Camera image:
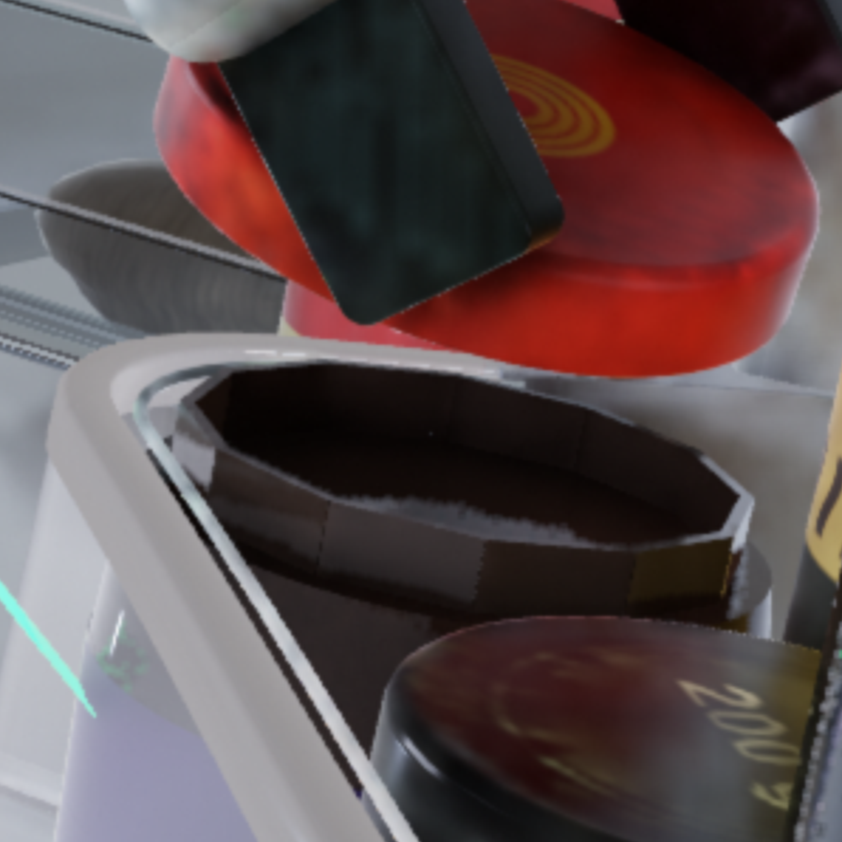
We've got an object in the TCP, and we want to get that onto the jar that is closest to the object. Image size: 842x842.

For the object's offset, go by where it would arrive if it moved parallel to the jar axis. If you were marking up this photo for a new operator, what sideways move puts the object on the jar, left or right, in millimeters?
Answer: Right, 5 mm
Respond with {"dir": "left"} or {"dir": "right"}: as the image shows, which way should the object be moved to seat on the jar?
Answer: {"dir": "right"}
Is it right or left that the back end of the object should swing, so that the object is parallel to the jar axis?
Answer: left
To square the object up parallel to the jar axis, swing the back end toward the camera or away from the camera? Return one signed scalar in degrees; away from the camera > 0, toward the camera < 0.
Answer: 12.8
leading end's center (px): [476, 203]
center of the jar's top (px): [472, 446]
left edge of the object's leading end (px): [156, 103]
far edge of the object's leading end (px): [510, 80]
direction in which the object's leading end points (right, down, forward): [-0.29, 0.81, 0.51]
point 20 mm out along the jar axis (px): [513, 252]
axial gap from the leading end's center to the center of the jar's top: 24 mm
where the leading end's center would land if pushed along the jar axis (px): [427, 437]
